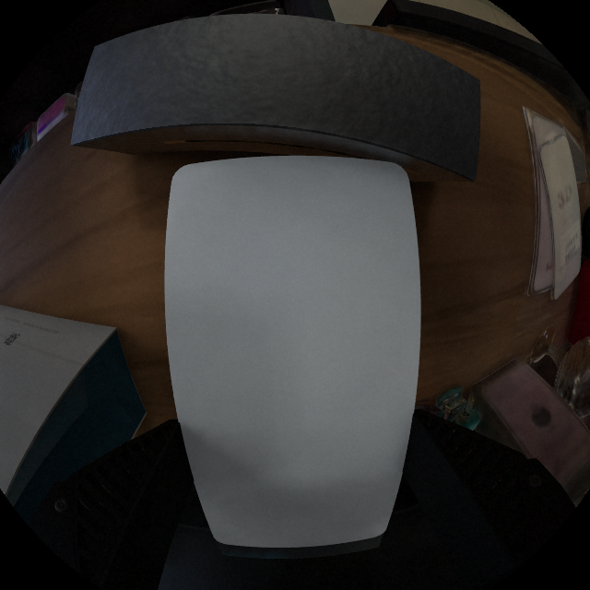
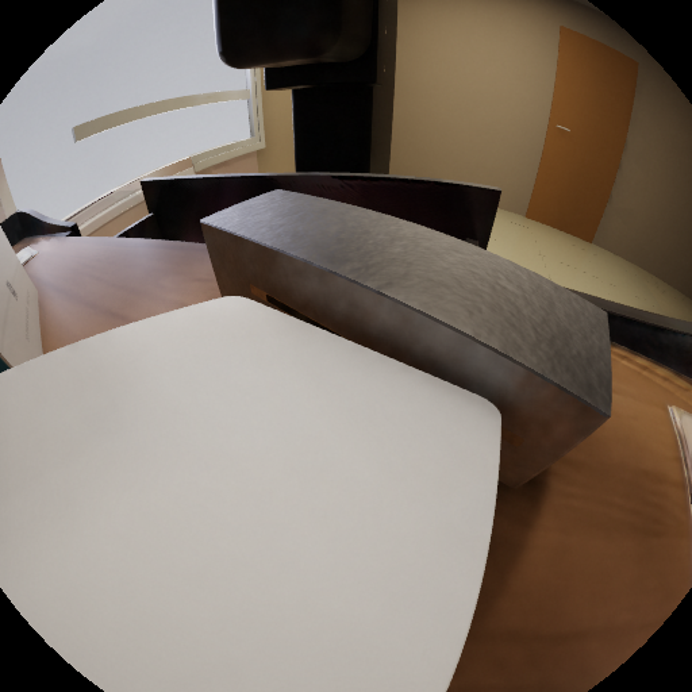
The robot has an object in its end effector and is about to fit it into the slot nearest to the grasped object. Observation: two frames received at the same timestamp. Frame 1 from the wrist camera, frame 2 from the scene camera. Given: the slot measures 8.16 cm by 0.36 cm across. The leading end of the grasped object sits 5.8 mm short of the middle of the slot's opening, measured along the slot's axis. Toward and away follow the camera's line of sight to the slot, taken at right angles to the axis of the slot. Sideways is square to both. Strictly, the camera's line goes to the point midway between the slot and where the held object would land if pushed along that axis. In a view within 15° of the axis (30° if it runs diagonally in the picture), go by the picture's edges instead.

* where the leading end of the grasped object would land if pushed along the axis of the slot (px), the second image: (360, 331)
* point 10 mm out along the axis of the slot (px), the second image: (338, 373)
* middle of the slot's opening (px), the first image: (293, 145)
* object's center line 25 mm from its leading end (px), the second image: (284, 385)
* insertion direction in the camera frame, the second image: [0.62, -0.57, 0.54]
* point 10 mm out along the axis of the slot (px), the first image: (290, 171)
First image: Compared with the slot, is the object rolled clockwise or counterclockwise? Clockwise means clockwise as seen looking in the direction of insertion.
counterclockwise
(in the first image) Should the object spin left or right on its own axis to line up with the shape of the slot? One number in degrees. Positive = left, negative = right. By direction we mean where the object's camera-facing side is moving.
-2
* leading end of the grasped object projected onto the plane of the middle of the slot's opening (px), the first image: (293, 141)
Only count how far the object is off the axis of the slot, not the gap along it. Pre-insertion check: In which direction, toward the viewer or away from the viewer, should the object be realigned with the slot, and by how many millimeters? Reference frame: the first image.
Away from the viewer, 7.4 mm
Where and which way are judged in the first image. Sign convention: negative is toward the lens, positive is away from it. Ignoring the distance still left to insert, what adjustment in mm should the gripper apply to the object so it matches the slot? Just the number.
7.4
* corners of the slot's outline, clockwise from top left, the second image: (265, 293), (494, 423), (488, 429), (267, 301)
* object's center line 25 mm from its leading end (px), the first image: (292, 227)
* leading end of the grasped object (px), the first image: (291, 157)
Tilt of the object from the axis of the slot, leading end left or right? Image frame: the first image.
left
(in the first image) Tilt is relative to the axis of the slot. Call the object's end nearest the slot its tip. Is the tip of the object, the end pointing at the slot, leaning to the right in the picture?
No
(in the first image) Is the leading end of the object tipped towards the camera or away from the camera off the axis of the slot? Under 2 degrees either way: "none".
away
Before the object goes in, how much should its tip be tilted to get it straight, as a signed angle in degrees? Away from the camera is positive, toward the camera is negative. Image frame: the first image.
-23°
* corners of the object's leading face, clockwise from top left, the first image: (181, 164), (398, 162), (395, 166), (184, 168)
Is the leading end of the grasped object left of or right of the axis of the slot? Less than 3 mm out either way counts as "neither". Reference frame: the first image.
neither
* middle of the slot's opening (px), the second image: (360, 351)
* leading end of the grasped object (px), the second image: (347, 344)
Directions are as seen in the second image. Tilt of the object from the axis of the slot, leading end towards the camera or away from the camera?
away
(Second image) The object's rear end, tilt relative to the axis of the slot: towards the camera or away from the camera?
towards
